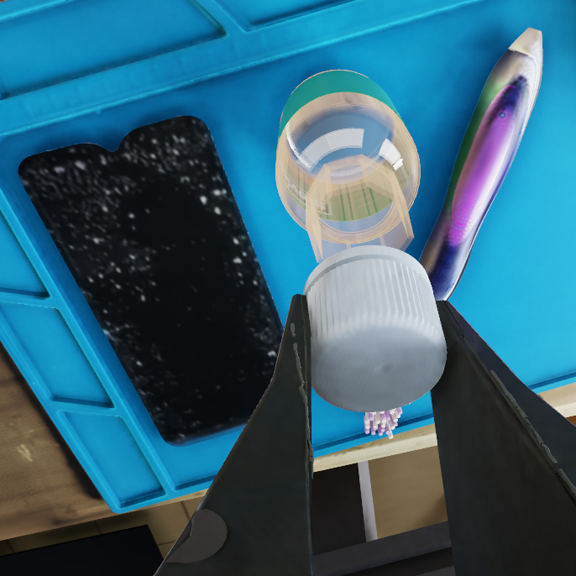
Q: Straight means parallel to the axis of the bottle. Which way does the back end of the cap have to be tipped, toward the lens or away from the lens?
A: Toward the lens
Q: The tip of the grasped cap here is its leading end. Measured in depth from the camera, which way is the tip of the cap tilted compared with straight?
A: Toward the camera
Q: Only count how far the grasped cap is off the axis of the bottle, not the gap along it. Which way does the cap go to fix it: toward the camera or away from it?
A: Toward the camera, 16 mm.
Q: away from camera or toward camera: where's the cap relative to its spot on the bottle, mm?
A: away from camera, 16 mm
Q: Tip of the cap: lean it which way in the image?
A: Left
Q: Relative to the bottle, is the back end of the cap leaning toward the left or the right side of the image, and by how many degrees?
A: Toward the left side, 2 degrees
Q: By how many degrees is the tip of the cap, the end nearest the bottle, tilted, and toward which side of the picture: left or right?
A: 2° to the right
